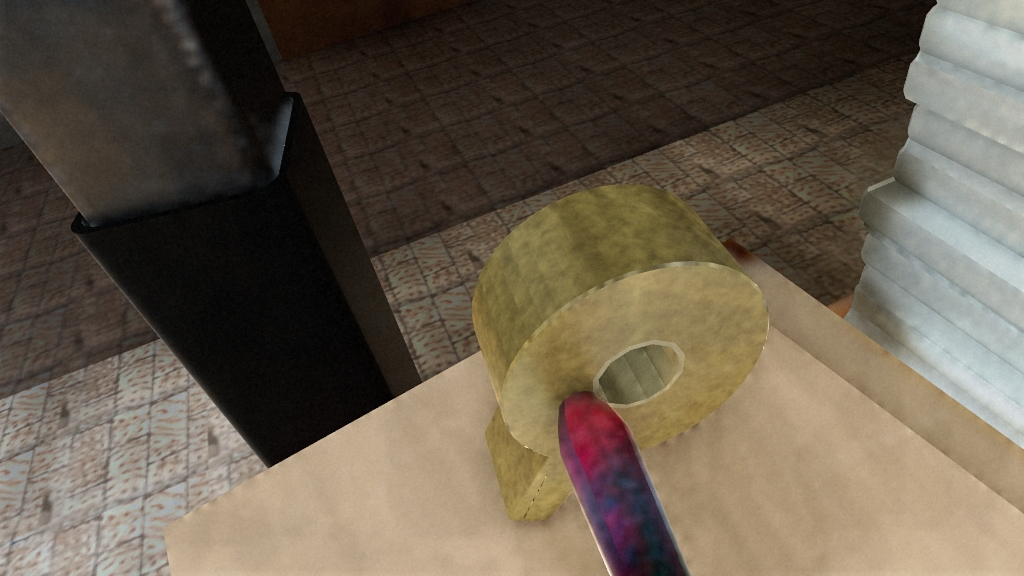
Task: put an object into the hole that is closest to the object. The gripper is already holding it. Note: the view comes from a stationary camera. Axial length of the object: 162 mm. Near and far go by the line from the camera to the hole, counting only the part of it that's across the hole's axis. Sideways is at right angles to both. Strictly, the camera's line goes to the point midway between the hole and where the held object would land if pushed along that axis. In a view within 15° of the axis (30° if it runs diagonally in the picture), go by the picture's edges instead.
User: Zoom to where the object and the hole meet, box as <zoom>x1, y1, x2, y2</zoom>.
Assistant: <zoom>430, 186, 820, 576</zoom>
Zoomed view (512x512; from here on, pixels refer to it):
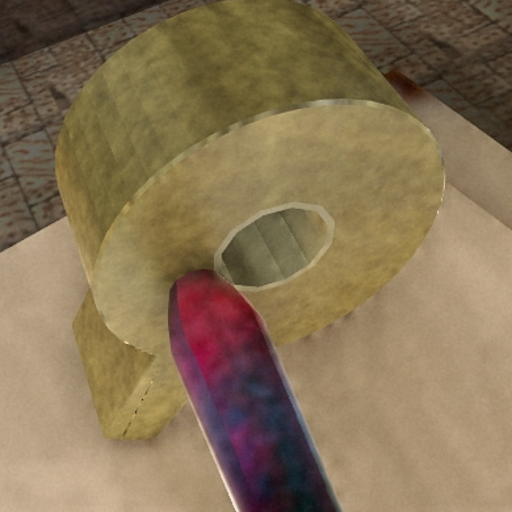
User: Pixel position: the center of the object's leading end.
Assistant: (195, 287)
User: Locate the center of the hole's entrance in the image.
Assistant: (274, 249)
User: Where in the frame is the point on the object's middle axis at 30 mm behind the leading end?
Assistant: (261, 443)
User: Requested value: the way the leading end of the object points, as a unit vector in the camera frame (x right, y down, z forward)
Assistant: [-0.26, -0.65, 0.71]
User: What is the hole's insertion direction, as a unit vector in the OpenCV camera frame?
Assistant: [-0.26, -0.64, 0.72]
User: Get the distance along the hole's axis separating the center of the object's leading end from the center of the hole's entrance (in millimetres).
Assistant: 1.1 mm
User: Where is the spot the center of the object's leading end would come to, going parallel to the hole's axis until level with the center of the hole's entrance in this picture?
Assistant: (193, 282)
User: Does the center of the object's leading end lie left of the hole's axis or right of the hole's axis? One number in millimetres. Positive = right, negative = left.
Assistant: -15.4
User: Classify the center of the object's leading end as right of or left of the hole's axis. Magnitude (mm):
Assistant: Left, 15.4 mm
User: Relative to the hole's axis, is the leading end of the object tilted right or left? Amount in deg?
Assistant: Right, 1°
